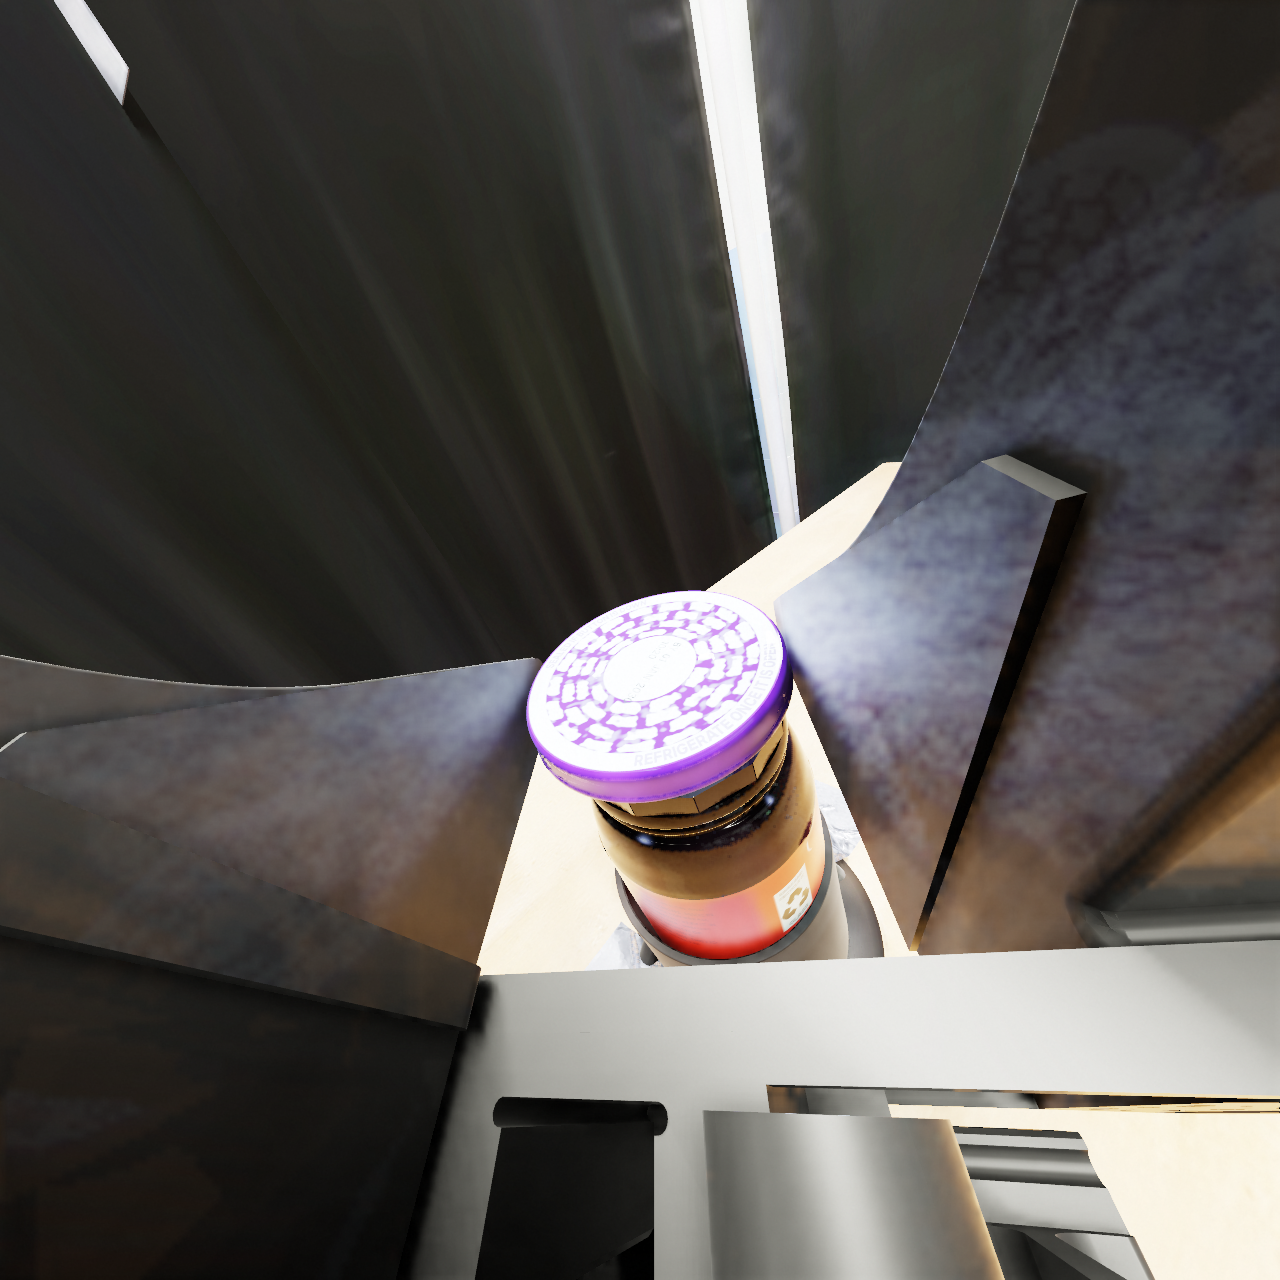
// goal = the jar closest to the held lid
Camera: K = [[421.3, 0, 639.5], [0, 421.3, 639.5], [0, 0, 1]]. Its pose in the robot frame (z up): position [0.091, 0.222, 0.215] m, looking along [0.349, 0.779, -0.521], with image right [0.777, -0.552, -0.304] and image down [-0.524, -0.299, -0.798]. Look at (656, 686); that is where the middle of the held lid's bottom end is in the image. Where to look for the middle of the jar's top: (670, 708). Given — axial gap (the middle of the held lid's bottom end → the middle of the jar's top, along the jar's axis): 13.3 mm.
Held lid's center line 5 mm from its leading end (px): (651, 672)
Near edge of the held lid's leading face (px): (696, 793)
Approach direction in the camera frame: [0.30, 0.80, 0.52]
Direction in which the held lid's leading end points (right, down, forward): [0.30, 0.77, 0.56]
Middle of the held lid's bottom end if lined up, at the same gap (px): (657, 673)
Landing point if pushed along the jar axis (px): (670, 722)
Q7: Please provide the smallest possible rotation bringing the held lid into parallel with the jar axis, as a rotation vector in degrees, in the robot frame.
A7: [-2, 1, 0]
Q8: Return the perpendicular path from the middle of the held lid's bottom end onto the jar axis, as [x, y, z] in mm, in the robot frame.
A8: [3.4, 4.2, 0.0]
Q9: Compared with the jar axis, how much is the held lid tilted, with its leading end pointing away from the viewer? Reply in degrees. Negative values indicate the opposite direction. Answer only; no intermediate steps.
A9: 2.6
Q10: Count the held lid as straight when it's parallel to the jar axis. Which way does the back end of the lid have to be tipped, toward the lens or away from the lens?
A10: Away from the lens
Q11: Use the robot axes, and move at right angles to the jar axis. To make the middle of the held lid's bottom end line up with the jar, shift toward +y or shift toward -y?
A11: +y
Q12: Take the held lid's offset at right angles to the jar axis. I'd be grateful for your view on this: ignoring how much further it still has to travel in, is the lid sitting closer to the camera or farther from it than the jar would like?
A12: closer
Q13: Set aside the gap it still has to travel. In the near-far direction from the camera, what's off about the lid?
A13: It's too near the camera.
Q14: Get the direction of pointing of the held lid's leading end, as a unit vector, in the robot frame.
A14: [0.02, 0.04, -1.00]
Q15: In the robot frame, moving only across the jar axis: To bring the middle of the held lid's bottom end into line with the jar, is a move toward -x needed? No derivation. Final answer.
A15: No
